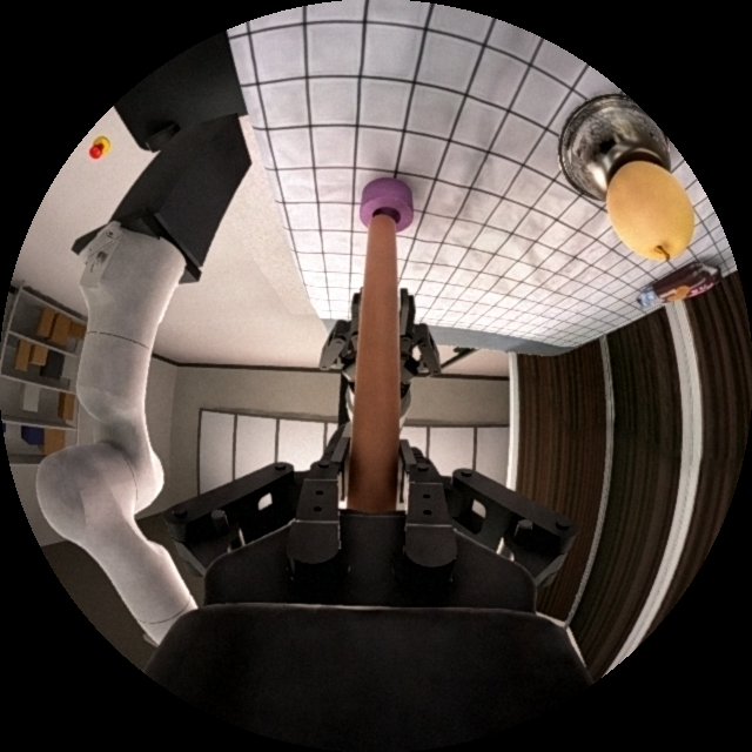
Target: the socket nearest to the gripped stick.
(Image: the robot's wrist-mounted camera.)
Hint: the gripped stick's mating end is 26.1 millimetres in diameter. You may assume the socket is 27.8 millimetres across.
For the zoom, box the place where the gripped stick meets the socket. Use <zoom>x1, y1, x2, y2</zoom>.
<zoom>290, 190, 440, 340</zoom>
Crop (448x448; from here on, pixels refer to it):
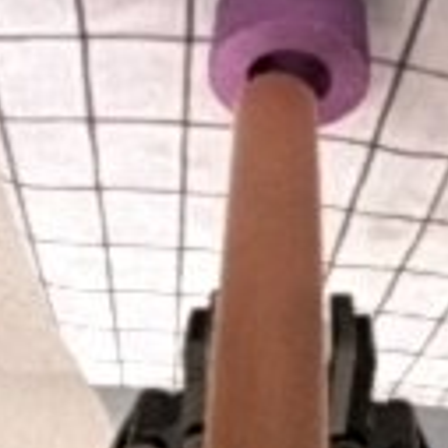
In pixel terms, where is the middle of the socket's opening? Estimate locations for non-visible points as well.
(289, 80)
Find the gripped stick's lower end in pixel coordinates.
(275, 104)
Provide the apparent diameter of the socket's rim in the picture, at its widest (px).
87
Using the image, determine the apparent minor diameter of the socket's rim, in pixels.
59
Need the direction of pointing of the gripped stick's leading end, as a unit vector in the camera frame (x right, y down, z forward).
[0.04, -0.91, 0.41]
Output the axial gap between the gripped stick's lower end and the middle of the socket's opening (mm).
9.6
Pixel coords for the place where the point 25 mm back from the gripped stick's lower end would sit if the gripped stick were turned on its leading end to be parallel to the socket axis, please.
(273, 161)
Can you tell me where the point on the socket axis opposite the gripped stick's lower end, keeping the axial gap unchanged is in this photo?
(288, 100)
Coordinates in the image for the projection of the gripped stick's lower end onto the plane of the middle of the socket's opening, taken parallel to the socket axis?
(276, 84)
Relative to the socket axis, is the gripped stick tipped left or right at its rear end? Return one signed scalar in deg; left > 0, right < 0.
0
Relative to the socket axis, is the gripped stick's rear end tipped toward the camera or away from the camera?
Toward
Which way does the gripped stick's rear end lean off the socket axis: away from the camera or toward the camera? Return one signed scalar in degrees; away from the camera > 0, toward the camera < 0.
-13
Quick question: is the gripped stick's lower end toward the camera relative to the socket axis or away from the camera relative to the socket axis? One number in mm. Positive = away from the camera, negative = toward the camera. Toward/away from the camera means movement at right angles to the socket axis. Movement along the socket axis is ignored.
+2.1
